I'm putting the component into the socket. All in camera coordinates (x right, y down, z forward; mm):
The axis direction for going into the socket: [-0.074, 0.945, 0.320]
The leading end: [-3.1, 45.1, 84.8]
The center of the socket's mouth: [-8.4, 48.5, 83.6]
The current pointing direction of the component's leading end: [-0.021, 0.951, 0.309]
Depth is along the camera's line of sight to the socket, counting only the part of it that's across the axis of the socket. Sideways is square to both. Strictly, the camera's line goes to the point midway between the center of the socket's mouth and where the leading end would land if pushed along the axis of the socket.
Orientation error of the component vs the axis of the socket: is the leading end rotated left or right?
Right

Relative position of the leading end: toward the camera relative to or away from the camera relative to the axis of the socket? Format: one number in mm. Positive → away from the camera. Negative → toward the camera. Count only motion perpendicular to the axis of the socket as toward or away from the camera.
2

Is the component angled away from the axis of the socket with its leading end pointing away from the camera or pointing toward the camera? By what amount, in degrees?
Toward, 1 degree

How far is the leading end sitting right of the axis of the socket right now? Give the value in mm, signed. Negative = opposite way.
5
